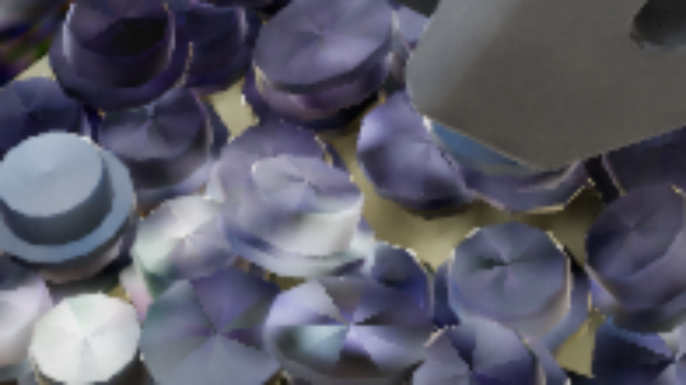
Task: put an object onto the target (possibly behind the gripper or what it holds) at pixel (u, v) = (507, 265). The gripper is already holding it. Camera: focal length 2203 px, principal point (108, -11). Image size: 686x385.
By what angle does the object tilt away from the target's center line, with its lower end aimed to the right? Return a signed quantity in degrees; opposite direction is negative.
-2
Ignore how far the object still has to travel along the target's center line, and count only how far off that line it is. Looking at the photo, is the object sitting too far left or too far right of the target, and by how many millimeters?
Too far right, 2 mm
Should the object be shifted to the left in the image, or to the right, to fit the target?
It should be shifted to the left.
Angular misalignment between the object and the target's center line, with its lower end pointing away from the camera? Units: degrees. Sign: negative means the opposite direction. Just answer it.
0
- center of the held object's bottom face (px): (512, 108)
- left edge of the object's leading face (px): (422, 114)
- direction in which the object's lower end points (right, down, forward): [0.15, 0.70, 0.70]
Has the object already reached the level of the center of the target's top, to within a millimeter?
no
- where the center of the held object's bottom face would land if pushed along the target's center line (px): (526, 259)
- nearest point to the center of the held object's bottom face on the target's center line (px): (492, 115)
